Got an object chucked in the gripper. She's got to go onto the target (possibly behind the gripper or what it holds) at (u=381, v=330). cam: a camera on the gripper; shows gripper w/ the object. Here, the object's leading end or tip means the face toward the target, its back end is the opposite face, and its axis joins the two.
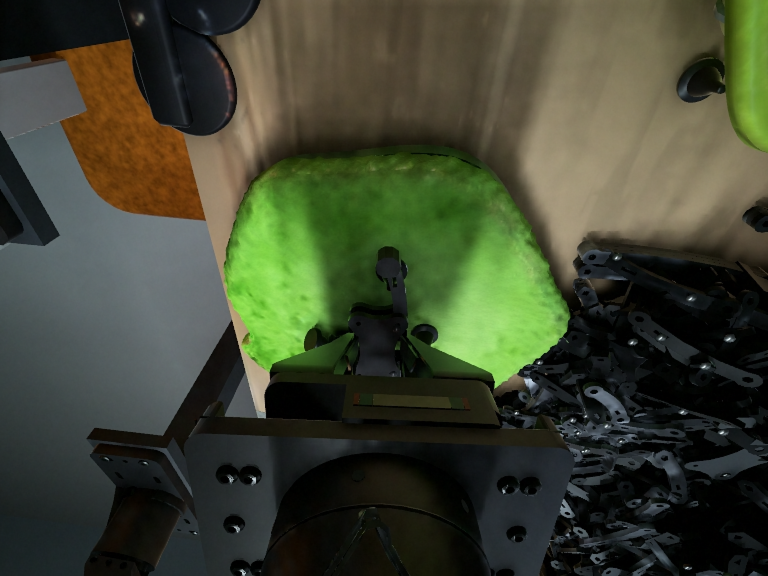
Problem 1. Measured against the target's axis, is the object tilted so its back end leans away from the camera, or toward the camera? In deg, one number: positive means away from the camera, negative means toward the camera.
-0.9

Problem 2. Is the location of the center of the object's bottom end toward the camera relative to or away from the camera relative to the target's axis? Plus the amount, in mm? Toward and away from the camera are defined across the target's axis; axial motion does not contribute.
7.7 mm toward

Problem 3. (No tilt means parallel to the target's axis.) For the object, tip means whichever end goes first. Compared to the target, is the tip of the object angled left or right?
Left.
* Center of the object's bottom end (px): [377, 338]
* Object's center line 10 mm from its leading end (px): [377, 352]
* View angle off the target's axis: 45.6°
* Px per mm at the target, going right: 1.7
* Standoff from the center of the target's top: 13.3 mm
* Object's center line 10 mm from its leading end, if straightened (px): [375, 352]
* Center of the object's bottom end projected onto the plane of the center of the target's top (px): [380, 320]
